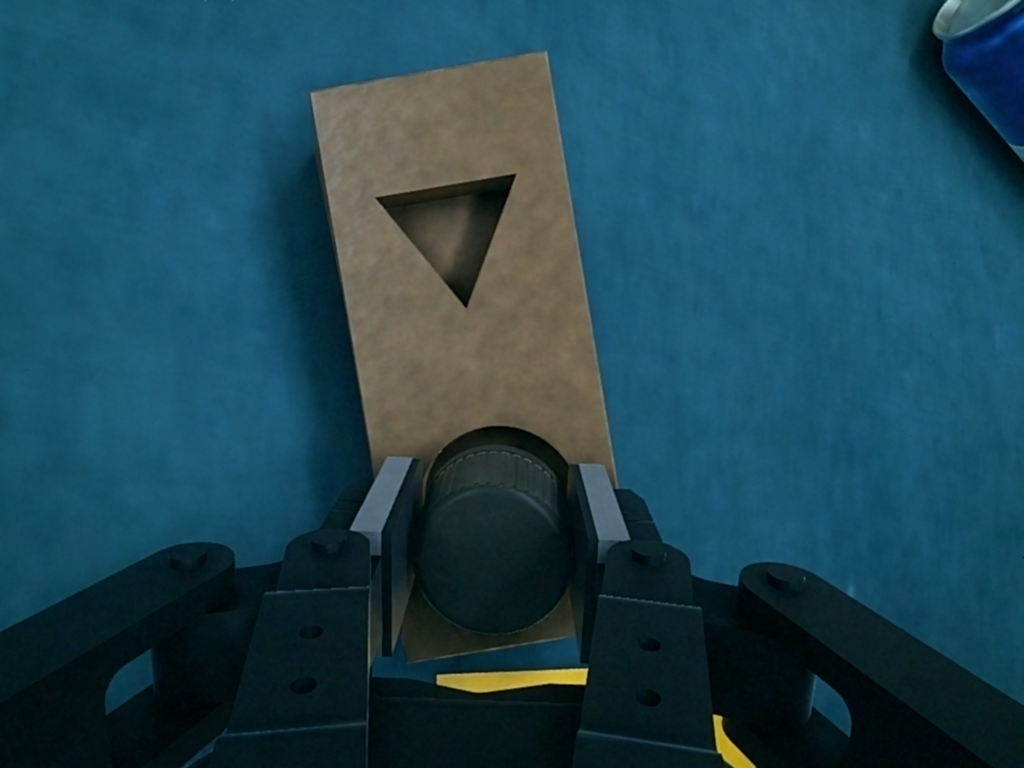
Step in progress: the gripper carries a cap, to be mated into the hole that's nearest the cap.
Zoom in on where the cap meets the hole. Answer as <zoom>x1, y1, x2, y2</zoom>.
<zoom>360, 320, 680, 640</zoom>
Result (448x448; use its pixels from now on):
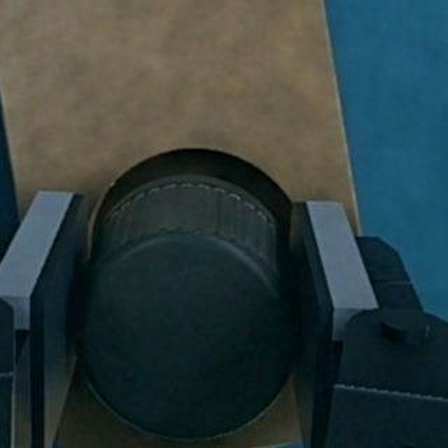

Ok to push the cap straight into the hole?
Not yet. Swing the cap's back end 14° up in the image, pivoting on its leading end. Then push it straight in.
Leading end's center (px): (191, 274)
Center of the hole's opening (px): (196, 268)
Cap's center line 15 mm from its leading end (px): (186, 324)
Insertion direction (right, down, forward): [0.01, -0.02, 1.00]
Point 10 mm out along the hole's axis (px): (194, 281)
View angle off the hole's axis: 11°

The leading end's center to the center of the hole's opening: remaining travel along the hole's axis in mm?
Can't tell exactly from nearly end-on: roughly 0 to 8 mm. A side view would settle it.
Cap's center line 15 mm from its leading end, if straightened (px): (187, 296)
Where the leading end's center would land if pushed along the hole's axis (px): (192, 267)
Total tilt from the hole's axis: 14°
